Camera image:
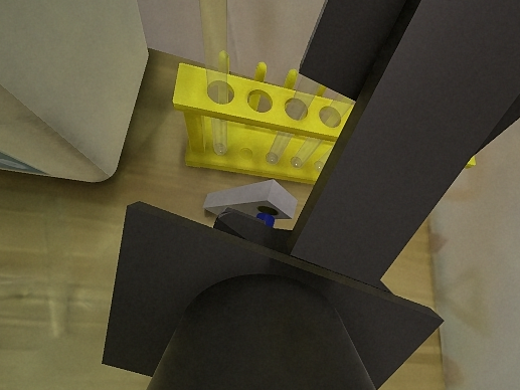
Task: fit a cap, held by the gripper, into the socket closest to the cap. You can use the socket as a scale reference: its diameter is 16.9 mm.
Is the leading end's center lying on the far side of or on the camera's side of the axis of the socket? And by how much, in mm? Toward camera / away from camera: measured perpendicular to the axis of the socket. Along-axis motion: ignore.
Unclear from this view: probably between 0.0 mm and 11.0 mm to the far side. A closer look or another angle would help.
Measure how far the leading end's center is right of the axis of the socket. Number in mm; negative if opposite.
-0.1
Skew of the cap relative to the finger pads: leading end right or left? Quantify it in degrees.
Unclear from this view: probably between 66 deg left and 7 deg right. A closer look or another angle would help.
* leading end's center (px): (265, 217)
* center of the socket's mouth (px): (267, 210)
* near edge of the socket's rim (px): (268, 207)
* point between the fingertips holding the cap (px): (260, 233)
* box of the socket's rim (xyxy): [257, 206, 278, 215]
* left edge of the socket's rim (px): (257, 208)
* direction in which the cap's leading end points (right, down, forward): [0.27, -0.92, 0.28]
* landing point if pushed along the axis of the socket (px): (267, 212)
